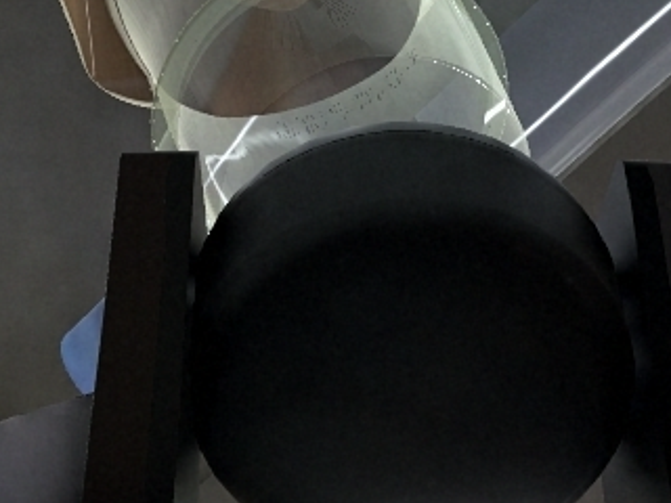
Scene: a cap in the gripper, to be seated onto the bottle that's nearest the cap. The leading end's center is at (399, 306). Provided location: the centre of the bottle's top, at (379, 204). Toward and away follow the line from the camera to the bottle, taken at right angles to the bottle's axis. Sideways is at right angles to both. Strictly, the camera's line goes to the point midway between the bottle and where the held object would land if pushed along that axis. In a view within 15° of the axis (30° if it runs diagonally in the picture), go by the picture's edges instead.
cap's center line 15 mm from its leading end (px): (409, 401)
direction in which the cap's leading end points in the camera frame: [0.00, -0.46, 0.89]
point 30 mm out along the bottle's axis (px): (472, 405)
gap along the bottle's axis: 5 mm
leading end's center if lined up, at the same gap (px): (393, 233)
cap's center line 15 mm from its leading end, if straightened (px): (443, 407)
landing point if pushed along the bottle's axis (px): (386, 275)

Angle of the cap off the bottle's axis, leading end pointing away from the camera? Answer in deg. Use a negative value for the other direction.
7

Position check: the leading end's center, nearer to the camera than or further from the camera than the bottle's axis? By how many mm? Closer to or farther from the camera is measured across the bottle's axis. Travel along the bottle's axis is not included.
further, 8 mm

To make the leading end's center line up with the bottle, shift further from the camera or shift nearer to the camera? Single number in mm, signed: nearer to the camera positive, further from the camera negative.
8
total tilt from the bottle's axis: 12°
